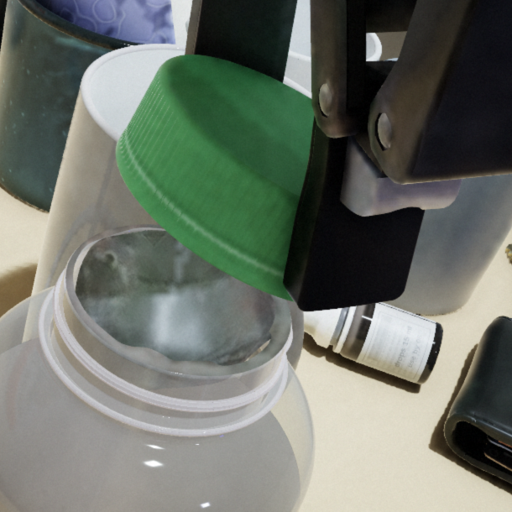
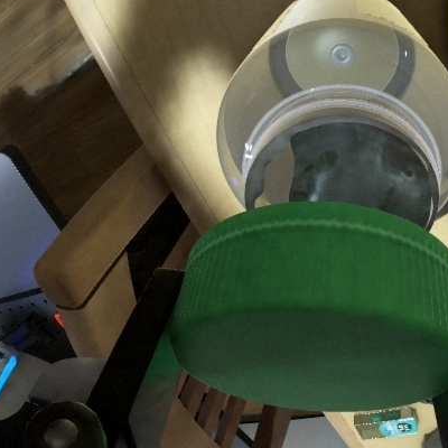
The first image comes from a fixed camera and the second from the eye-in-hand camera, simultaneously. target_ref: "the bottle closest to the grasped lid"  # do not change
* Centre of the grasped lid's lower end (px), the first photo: (246, 211)
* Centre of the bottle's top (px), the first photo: (180, 294)
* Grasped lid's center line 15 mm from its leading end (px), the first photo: (283, 151)
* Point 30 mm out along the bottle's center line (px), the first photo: (218, 175)
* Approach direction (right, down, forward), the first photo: [-0.29, 0.86, 0.43]
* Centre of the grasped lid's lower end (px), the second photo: (323, 292)
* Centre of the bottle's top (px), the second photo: (341, 205)
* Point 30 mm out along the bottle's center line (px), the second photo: (340, 293)
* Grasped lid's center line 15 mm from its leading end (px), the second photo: (318, 357)
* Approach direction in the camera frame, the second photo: [0.05, -0.64, 0.76]
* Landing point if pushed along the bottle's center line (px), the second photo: (327, 227)
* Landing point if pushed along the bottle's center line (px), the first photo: (215, 301)

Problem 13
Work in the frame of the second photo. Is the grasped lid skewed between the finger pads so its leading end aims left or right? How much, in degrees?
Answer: Left, 1°

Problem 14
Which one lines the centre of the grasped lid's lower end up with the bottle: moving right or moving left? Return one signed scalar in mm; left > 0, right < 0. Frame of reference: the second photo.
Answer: -3

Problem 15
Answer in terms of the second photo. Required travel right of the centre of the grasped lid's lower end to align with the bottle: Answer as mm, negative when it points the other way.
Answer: 3

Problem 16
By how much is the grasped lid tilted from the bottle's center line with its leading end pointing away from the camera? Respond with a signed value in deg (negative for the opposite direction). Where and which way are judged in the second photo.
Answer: -14

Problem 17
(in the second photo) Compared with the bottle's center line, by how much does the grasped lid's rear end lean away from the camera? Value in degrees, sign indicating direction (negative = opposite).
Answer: 14

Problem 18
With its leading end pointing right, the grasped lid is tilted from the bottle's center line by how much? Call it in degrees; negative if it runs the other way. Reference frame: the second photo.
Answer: 1

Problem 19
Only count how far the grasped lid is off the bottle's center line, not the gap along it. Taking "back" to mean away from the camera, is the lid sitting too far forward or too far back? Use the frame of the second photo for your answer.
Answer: too far back

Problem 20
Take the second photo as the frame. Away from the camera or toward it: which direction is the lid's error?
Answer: Away from the camera.

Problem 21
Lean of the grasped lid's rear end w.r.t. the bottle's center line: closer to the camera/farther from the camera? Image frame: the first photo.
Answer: Farther

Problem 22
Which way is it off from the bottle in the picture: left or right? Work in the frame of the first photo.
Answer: Right
